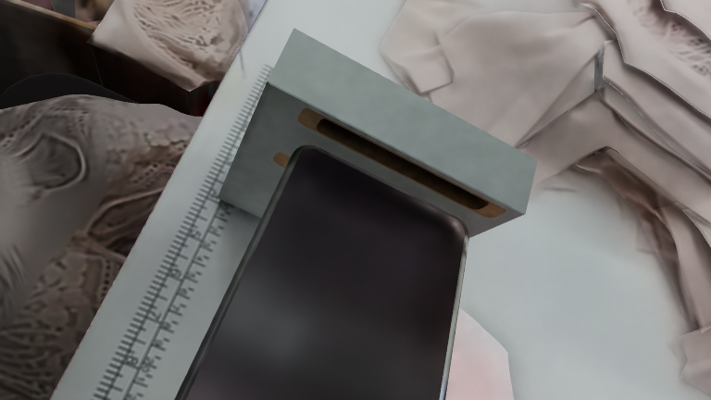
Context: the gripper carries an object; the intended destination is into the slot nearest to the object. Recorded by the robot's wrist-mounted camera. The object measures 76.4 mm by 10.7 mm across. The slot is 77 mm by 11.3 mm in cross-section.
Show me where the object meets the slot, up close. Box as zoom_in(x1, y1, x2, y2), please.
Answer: zoom_in(210, 0, 610, 400)
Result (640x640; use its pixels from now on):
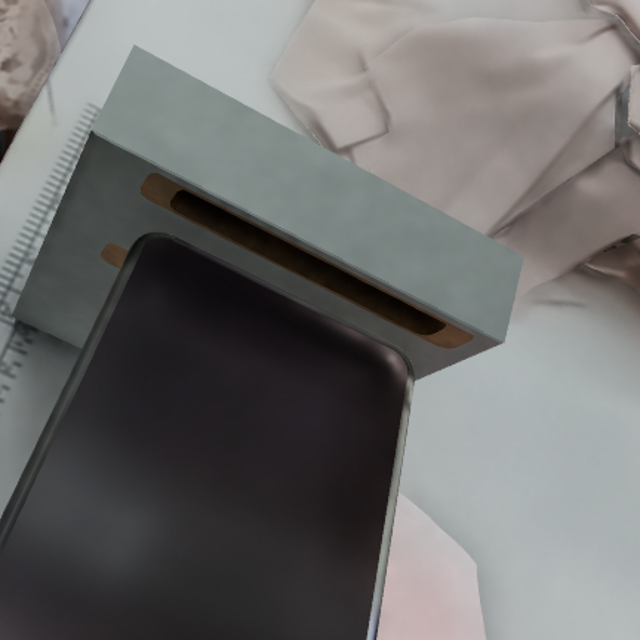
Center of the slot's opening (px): [309, 267]
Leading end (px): [278, 298]
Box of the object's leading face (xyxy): [145, 224, 409, 368]
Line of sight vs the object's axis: 47.4°
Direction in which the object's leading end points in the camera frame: [0.25, -0.72, 0.65]
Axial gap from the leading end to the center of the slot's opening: 11 mm
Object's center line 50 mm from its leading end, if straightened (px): [211, 486]
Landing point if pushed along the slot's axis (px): [290, 262]
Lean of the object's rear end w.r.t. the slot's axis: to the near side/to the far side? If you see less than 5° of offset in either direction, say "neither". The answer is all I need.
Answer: Near side
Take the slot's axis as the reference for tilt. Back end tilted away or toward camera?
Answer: toward
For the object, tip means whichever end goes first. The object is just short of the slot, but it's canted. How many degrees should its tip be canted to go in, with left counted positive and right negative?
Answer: -2.2°
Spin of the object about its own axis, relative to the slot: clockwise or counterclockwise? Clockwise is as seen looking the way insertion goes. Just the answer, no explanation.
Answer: Counterclockwise
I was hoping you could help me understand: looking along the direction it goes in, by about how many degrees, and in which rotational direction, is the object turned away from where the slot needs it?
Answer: 3.4° counterclockwise
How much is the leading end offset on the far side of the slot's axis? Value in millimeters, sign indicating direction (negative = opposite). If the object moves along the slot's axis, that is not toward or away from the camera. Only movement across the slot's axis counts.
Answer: 1
